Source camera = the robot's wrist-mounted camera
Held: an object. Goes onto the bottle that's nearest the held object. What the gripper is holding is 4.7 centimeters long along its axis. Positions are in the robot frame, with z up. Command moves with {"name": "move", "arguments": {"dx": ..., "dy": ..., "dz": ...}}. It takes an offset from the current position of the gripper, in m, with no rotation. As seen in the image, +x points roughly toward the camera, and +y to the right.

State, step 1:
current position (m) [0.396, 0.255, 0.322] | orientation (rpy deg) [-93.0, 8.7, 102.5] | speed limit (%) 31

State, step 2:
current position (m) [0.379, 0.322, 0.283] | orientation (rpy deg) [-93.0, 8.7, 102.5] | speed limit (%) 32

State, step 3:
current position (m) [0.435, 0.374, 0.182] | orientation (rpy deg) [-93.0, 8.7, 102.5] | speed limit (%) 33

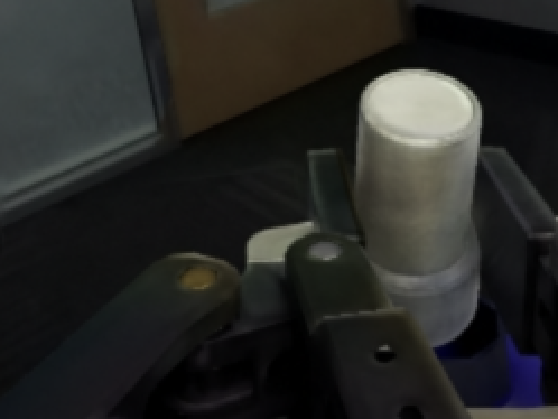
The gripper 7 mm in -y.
{"name": "move", "arguments": {"dx": 0.000, "dy": -0.007, "dz": 0.000}}
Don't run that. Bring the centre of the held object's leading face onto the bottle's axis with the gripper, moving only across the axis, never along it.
{"name": "move", "arguments": {"dx": 0.002, "dy": 0.008, "dz": 0.000}}
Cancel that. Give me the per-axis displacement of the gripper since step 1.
[0.039, 0.119, -0.140]
